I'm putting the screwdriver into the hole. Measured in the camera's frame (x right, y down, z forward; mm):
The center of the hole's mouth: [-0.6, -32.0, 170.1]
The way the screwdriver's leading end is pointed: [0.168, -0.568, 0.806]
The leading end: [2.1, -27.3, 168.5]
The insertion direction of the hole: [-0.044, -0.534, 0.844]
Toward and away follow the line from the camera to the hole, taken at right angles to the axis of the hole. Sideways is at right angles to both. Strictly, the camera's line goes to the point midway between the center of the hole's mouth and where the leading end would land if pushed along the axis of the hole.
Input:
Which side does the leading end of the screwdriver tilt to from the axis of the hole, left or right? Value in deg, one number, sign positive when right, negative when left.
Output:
12
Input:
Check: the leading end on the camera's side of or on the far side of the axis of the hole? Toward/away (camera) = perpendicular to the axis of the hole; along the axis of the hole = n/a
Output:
Far side
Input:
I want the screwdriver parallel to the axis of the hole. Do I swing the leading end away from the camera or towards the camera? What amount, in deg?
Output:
Away, 1 degree
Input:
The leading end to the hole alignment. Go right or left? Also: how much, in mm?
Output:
Left, 2.2 mm
